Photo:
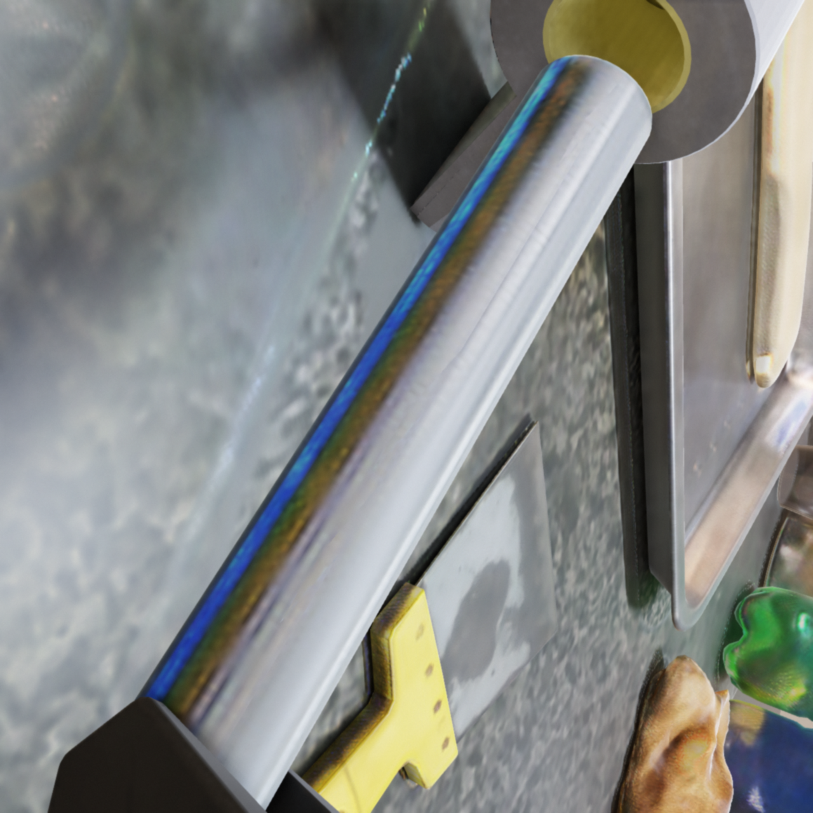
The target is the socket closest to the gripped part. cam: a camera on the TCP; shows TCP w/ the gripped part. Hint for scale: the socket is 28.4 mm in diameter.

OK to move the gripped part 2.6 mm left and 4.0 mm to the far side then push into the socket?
Not yet. Swing the gripped part's back end 6° to the near side, pivoting on its leading end. Then make that move, and guide it straight in.
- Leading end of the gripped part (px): (593, 105)
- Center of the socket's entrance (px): (614, 51)
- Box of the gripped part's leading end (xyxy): [536, 52, 654, 153]
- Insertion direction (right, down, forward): [0.50, -0.76, 0.41]
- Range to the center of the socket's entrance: 18.7 cm
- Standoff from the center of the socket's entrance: 19.5 mm
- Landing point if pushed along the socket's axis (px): (634, 43)
